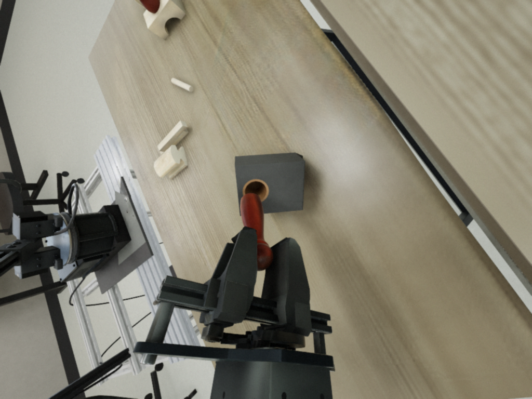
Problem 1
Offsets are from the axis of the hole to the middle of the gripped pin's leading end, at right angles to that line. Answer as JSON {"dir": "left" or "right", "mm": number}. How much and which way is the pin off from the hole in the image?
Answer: {"dir": "left", "mm": 6}
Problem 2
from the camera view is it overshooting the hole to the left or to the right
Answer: to the left
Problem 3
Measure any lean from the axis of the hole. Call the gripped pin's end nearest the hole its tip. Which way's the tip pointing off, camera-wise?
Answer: Toward the camera.
